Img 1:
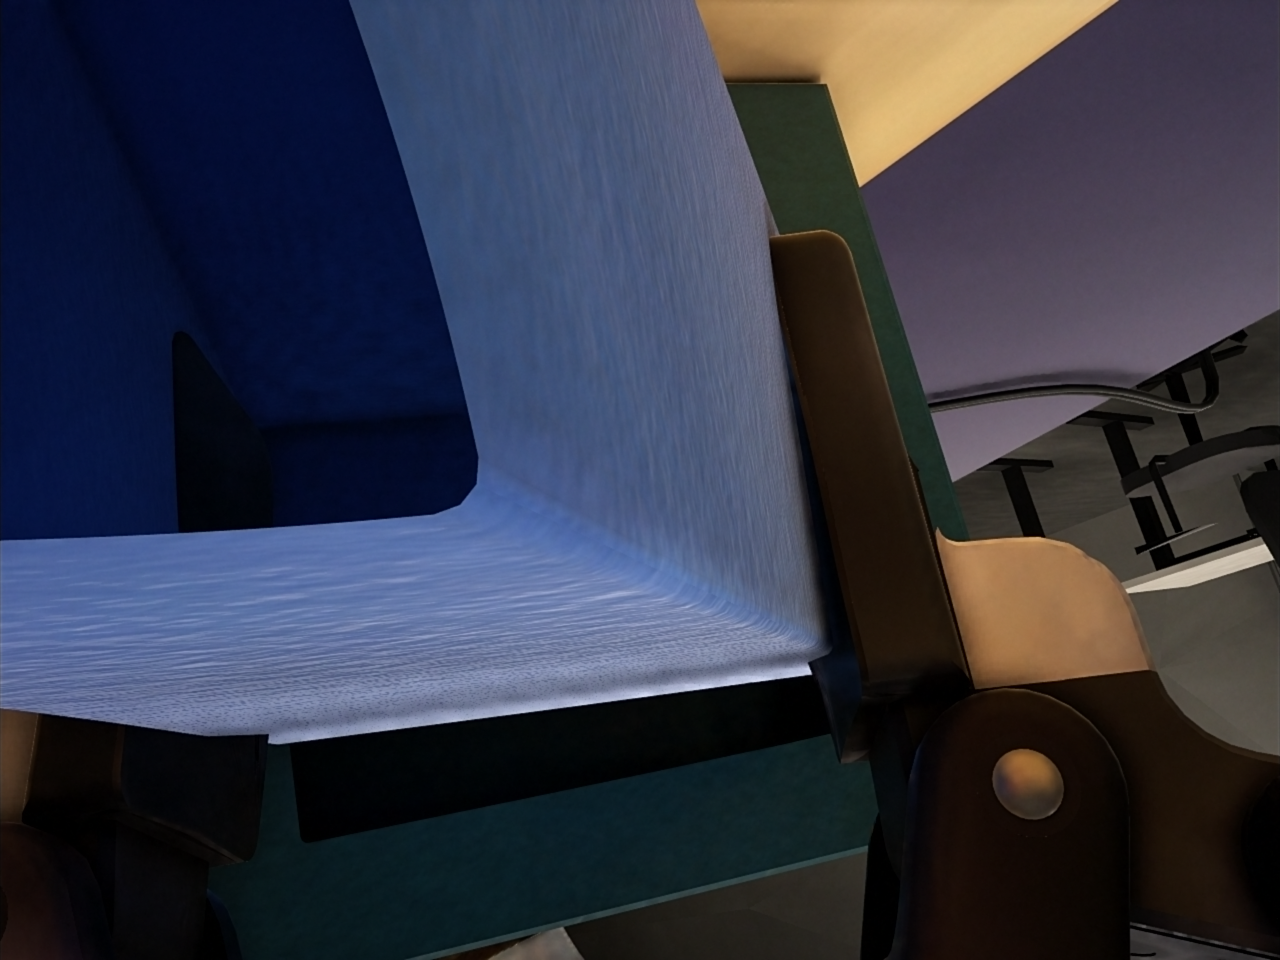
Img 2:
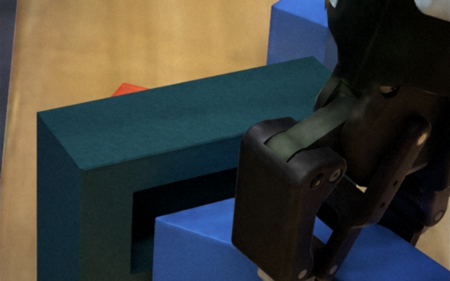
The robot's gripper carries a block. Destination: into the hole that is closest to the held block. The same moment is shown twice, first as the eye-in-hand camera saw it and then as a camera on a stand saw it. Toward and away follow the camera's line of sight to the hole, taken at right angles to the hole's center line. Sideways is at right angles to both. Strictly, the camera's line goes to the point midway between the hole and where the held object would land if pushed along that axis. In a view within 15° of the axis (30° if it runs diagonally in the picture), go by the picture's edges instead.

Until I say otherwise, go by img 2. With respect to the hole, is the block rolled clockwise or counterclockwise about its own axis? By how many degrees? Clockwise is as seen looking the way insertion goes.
3° clockwise

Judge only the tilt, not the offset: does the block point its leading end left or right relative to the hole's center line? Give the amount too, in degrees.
8° left

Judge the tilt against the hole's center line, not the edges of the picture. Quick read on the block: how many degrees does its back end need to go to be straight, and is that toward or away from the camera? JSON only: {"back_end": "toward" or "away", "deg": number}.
{"back_end": "away", "deg": 2}

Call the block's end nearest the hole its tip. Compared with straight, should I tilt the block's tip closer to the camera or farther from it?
Closer to the camera.

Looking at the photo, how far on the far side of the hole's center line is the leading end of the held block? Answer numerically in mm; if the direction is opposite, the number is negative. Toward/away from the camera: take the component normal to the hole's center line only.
7.4

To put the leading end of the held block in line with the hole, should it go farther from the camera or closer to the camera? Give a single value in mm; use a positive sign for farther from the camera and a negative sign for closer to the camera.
-7.4
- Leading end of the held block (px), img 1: (576, 551)
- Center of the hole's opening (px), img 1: (589, 624)
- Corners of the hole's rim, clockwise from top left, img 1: (261, 516), (814, 451), (889, 722), (301, 845)
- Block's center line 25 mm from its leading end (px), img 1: (611, 507)
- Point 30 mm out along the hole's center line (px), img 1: (655, 557)
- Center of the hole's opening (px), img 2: (219, 212)
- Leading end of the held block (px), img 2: (233, 238)
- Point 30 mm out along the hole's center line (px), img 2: (256, 254)
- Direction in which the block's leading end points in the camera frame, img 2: [-0.55, -0.39, 0.74]
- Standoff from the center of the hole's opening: 8.2 mm
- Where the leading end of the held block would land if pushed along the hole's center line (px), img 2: (223, 226)
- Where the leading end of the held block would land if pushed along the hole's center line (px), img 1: (562, 569)
